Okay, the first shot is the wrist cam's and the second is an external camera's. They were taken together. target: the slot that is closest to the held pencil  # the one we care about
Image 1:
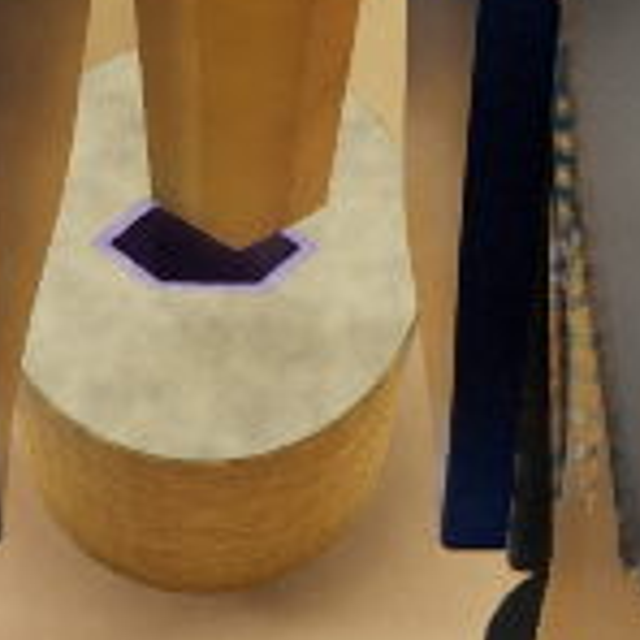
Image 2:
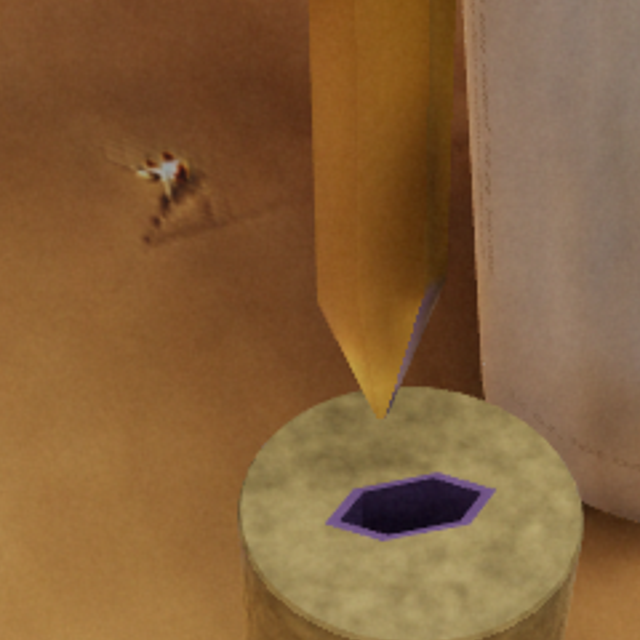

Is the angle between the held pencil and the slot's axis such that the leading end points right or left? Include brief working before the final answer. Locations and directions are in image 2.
Leading end at [381, 418]
30 mm back along its center line: [382, 149]
If it were straight, that would be at [391, 169]
The difference has a component of 10.2 px left
At about 11.77 px/mm, that's 10.2 / 11.77 = 0.9 mm
Its upper end leans asin(0.9 / 30) = 2° that way, so its leading end points right
Answer: Right

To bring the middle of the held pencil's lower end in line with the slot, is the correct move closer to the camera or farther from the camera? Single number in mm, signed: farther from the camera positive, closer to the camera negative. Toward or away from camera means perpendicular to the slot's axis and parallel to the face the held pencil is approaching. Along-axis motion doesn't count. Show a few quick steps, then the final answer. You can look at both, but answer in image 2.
Image 2: leading end at [381, 418], slot at [411, 506]
Image 1: leading end at [237, 247], slot at [205, 245]
Let g be the gap along the axis, d the offset away from image 2's camera, and s the offset to the right in image 2
s ≈ -3.4 mm
In image 2 it looks 8.4 mm out along the axis: 0.66 g + 0.75 d + 0.01 s = 8.4
In image 1 it looks -0.1 mm out along the axis: 0.3 g - 0.9 d + 0.31 s = -0.1
Solving: g = 10.1 mm, d = 2.3 mm
Answer: -2.3

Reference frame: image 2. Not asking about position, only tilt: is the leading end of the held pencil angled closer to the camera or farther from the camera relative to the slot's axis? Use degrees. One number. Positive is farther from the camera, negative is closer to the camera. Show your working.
If it were straight, the held pencil would be seen about 44° from end-on
It's seen about 50° from end-on
Its upper end leans 50 - 44 = 6° farther from the camera, so its leading end points closer to the camera
Answer: -6
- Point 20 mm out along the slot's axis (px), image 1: [205, 163]
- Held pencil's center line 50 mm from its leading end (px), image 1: [244, 77]
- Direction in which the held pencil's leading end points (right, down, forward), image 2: [-0.01, 0.71, 0.71]
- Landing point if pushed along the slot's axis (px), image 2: [379, 487]
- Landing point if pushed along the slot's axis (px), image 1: [235, 286]
